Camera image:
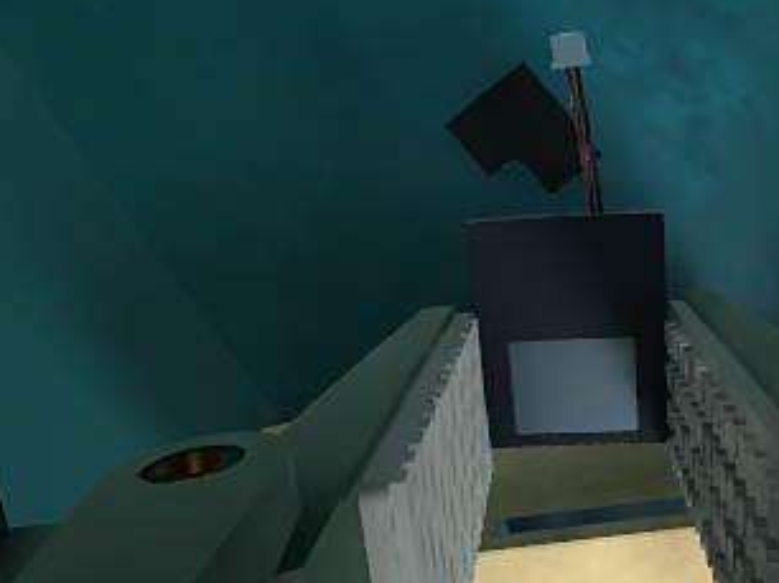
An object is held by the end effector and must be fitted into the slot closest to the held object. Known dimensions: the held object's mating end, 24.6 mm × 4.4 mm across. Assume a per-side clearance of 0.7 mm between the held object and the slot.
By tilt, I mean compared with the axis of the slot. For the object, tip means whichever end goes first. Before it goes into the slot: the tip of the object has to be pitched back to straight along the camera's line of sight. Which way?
Toward the lens

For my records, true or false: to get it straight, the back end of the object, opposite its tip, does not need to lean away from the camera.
False

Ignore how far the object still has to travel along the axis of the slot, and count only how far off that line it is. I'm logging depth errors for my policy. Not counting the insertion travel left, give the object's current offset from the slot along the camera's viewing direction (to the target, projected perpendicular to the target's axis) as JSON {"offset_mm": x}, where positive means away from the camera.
{"offset_mm": -2.9}

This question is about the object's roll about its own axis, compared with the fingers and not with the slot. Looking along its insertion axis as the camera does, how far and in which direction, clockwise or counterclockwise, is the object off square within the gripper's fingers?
It's 5° clockwise off square in the fingers.

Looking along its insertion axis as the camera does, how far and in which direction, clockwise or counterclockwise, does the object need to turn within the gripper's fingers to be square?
It needs to turn 5° counterclockwise in the fingers.

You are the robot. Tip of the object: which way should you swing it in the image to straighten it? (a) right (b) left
a

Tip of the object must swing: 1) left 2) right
2
